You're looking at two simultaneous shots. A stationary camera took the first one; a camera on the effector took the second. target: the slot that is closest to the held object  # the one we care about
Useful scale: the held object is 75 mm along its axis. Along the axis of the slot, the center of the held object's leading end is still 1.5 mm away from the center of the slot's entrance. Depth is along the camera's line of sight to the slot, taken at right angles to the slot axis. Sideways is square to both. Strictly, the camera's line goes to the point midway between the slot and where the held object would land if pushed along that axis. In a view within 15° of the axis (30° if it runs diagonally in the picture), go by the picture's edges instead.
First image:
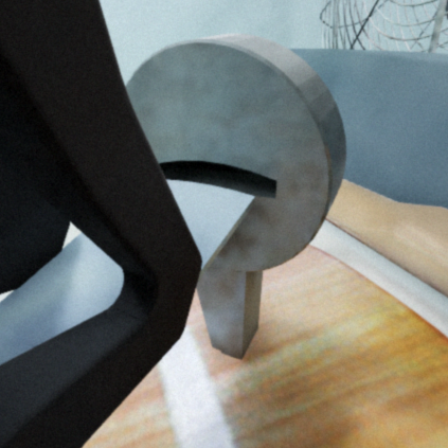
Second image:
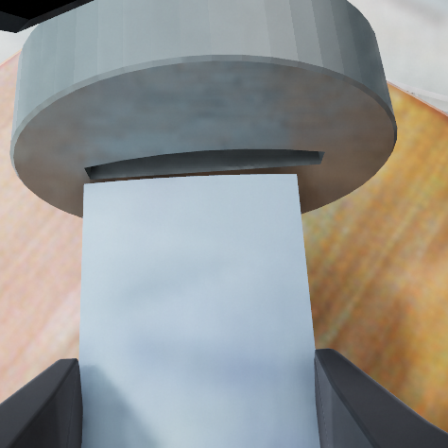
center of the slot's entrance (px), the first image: (203, 175)
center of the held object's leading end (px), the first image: (193, 187)
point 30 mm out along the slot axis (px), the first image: (124, 236)
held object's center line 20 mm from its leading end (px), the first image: (147, 236)
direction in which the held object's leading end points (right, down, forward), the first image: [0.52, -0.59, 0.61]
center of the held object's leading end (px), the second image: (190, 179)
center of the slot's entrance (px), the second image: (204, 161)
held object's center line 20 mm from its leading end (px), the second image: (195, 312)
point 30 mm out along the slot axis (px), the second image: (218, 364)
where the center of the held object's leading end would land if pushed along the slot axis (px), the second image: (189, 170)
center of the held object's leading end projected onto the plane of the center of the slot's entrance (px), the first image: (196, 185)
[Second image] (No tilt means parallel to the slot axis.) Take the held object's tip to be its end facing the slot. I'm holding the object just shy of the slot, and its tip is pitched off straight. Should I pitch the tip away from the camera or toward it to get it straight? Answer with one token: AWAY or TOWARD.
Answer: AWAY
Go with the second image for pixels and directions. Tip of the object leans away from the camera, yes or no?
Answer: No
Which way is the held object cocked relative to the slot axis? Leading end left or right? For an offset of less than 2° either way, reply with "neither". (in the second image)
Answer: neither
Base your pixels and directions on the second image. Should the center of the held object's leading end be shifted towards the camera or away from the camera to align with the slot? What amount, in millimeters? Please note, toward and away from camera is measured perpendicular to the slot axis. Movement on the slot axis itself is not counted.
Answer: 3.2 mm towards
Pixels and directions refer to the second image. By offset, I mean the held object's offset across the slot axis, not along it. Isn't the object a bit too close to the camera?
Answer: No
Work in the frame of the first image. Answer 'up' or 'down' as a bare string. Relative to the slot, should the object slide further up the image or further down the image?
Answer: up
